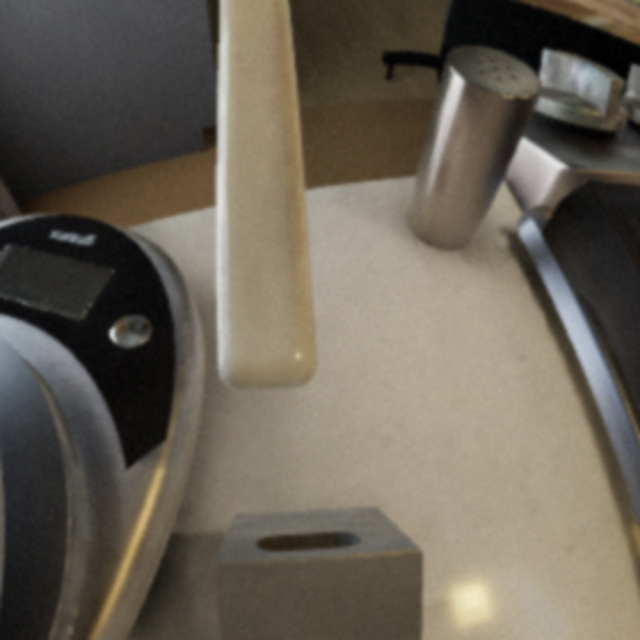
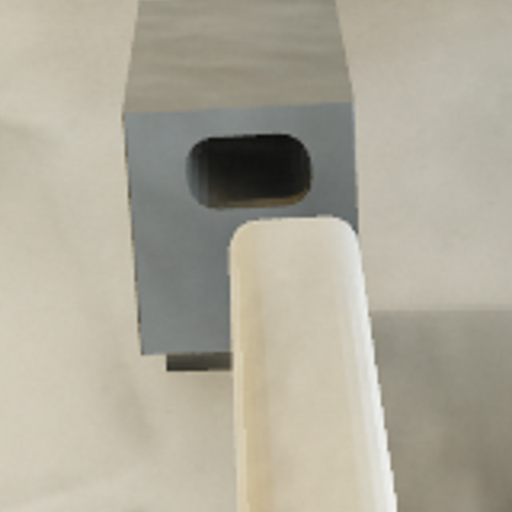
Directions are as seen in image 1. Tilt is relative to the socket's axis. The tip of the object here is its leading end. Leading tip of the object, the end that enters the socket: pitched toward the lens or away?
Toward the lens
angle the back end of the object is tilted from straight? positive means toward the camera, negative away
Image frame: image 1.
-9.2°
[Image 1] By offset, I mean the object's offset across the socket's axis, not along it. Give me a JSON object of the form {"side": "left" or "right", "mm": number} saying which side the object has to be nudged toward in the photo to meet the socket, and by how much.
{"side": "right", "mm": 4.9}
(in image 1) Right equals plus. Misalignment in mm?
-4.9 mm
